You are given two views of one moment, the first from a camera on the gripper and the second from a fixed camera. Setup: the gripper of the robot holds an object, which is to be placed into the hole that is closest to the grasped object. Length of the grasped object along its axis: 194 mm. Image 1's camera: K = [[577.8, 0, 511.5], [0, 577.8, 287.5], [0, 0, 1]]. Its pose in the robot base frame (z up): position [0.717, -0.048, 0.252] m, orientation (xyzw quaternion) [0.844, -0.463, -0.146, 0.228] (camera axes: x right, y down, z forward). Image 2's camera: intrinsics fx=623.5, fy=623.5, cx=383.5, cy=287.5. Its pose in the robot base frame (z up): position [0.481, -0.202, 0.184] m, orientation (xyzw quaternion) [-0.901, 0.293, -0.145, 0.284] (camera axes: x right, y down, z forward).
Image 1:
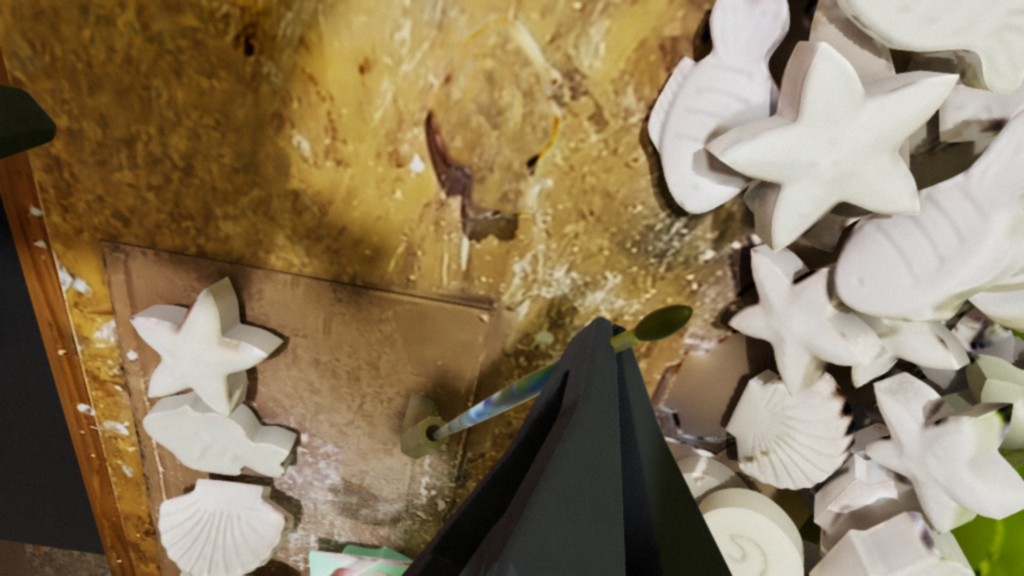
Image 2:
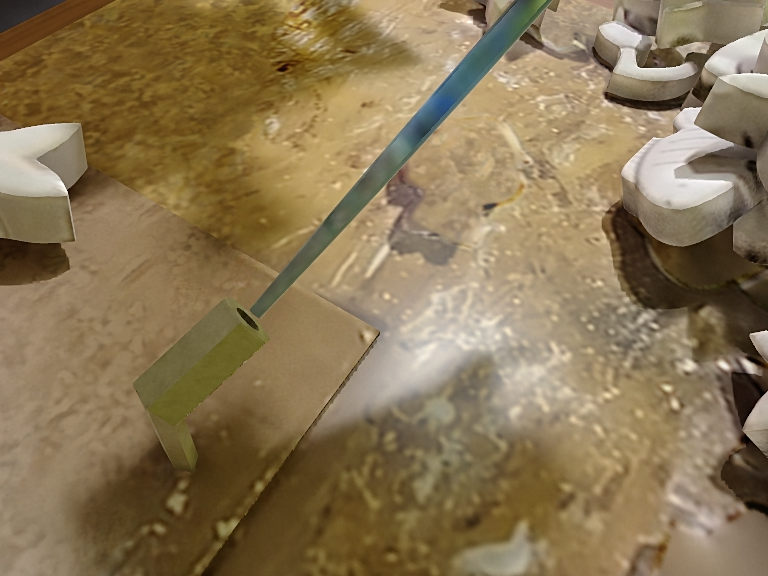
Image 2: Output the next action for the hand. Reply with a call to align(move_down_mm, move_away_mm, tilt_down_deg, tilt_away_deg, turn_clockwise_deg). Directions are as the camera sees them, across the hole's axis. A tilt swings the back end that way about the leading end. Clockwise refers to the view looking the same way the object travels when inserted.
align(-0.2, 1.6, 6, 1, 0)
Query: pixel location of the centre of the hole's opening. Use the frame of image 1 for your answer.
(433,433)
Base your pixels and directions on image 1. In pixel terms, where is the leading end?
(436,435)
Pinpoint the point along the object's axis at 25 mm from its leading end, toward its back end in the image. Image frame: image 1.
(450,428)
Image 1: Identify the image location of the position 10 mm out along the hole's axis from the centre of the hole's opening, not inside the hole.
(440,429)
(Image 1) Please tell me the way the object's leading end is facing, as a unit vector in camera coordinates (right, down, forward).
[-0.36, 0.34, 0.87]
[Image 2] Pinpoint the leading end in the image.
(254,313)
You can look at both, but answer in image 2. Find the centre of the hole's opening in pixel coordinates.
(247,319)
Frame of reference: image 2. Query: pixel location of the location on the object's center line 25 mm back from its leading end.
(320,239)
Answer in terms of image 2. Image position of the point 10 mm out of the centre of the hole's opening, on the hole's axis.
(276,292)
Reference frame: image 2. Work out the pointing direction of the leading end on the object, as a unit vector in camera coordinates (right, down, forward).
[-0.66, 0.75, 0.05]
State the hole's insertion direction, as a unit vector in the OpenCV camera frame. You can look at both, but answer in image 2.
[-0.73, 0.68, 0.01]
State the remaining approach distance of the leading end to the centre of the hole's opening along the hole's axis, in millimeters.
2.5 mm
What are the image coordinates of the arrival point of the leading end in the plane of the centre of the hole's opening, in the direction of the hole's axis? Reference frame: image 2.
(247,320)
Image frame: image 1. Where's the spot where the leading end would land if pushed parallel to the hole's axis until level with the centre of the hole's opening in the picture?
(434,436)
